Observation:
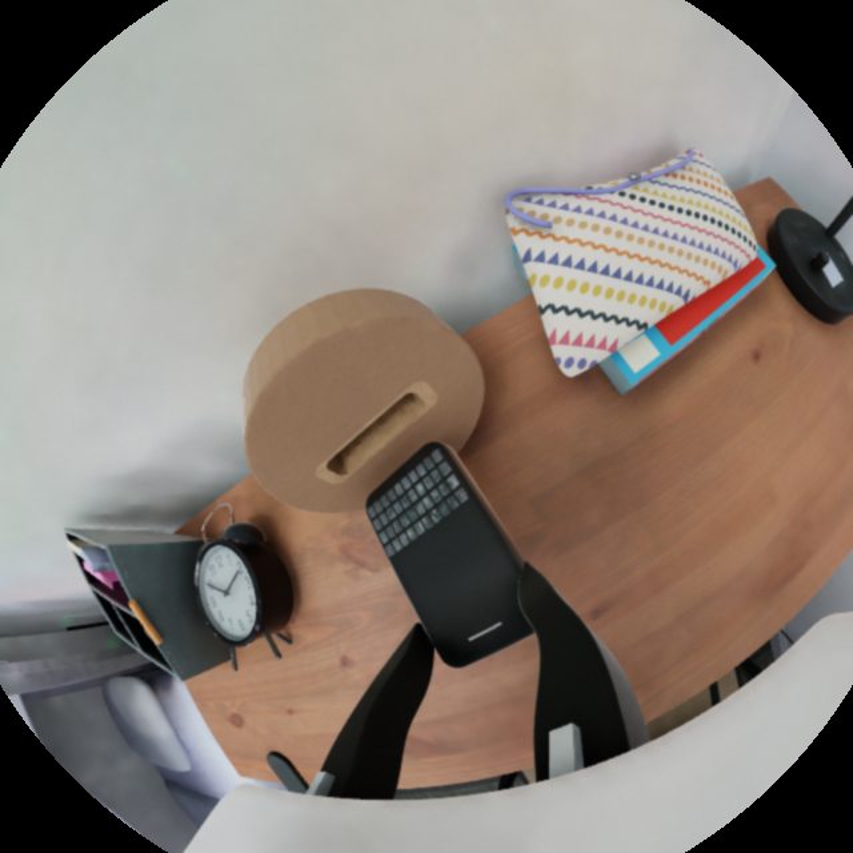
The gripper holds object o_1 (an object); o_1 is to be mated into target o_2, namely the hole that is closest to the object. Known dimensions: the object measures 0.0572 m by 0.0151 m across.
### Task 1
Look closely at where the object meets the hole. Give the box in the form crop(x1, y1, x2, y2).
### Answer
crop(150, 300, 580, 730)
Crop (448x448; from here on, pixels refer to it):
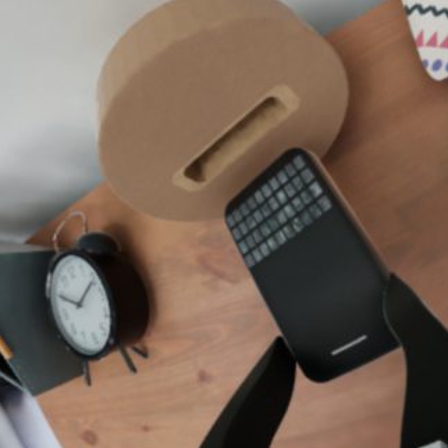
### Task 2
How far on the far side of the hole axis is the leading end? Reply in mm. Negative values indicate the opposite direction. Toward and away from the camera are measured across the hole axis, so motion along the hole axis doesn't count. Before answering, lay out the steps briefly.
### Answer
Leading end at (262, 178), hole at (234, 142)
Gap along the axis ≈ 11.7 mm
Pushed straight in, it lands at (253, 161)
Its miss has a component of 25.7 px away from the camera
Scale that way ≈ 1.29 px/mm
Offset = 25.7 / 1.29 = 19.9 mm
Final answer: 19.9
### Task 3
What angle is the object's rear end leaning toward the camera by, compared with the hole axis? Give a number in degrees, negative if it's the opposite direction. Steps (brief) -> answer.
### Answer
If it were straight, the object would be seen about 55° from end-on
It's seen about 64° from end-on
Its rear end leans 64 - 55 = 9° away from the camera, so its leading end points toward the camera
Final answer: -9
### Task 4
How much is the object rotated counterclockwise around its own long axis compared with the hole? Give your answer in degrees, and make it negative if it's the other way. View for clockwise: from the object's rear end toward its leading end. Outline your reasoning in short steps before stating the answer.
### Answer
Across its leading end, its midline runs from (230, 206) to (297, 146)
Matched to the hole, that would run from (225, 205) to (301, 148)
So it's rolled about 10° counterclockwise
Final answer: 10
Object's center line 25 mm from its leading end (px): (285, 220)
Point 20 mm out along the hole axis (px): (249, 172)
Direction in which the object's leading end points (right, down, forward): [-0.46, -0.73, 0.51]
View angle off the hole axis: 48 deg
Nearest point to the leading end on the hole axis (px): (243, 159)
